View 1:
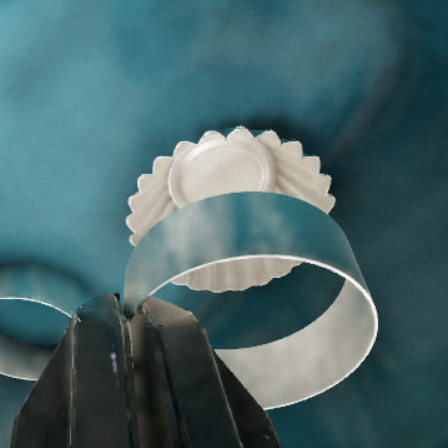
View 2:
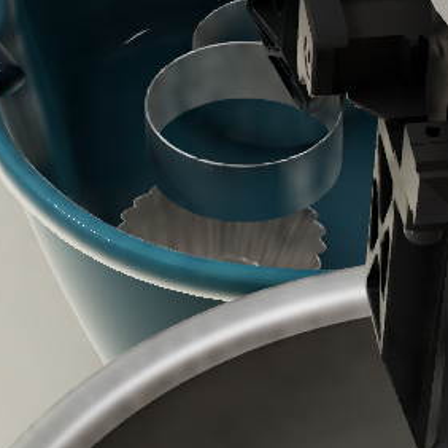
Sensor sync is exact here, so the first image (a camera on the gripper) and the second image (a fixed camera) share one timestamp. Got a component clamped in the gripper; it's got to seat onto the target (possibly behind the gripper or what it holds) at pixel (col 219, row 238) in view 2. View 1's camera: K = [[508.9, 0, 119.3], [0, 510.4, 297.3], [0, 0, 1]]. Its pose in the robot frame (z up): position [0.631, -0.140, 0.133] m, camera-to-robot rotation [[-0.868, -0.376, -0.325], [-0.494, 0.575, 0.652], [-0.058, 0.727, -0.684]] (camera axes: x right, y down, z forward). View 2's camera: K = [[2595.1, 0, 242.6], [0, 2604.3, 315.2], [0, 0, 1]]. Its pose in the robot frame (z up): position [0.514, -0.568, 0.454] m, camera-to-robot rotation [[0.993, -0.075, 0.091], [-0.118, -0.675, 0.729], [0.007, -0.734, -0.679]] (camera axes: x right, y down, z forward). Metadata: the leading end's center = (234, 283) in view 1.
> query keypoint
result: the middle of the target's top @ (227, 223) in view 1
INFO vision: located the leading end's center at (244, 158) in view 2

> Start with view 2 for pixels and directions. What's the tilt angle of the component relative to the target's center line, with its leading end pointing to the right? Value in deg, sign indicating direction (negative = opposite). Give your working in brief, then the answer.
Leading end at (244, 158)
10 mm back along its center line: (244, 126)
If it were straight, that would be at (244, 125)
The difference has a component of 0.6 px to the left
At about 4.16 px/mm, that's 0.6 / 4.16 = 0.1 mm
Its tail end leans asin(0.1 / 10) = 1° that way, so its leading end points to the right
Answer: 1
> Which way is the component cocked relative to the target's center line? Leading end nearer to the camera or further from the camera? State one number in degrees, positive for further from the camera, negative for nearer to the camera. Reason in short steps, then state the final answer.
If it were straight, the component would be seen about 51° from end-on
It's seen about 50° from end-on
Its tail end leans 51 - 50 = 1° nearer to the camera, so its leading end points further from the camera
Answer: 1
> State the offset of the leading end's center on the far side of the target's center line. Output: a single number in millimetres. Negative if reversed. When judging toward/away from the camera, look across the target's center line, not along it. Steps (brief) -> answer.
View 2: leading end at (244, 158), target at (219, 238)
View 1: leading end at (234, 283), target at (227, 223)
Let g be the gap along the axis, d the offset away from view 2's camera, and s the offset to the right in view 2
s ≈ 6.0 mm
In view 2 it looks 19.5 mm out along the axis: 0.75 g + 0.66 d = 19.5
In view 1 it looks -0.3 mm across the axis (right is positive): -0.78 d - 0.63 s = -0.3
Solving: g = 29.9 mm, d = -4.5 mm
Answer: -4.5
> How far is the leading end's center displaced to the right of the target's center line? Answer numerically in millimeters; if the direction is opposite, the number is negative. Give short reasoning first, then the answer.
Leading end at (244, 158), target at (219, 238)
Gap along the axis ≈ 29.7 mm
Pushed straight on, it lands at (243, 250)
Its miss has a component of 23.8 px to the right
Scale that way ≈ 3.98 px/mm
Offset = 23.8 / 3.98 = 6.0 mm
Answer: 6.0
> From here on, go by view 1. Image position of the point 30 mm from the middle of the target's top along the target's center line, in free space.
(239, 307)
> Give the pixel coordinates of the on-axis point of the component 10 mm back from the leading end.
(240, 318)
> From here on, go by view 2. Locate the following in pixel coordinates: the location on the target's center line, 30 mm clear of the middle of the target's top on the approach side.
(219, 145)
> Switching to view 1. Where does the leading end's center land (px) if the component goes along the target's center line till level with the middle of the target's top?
(223, 200)
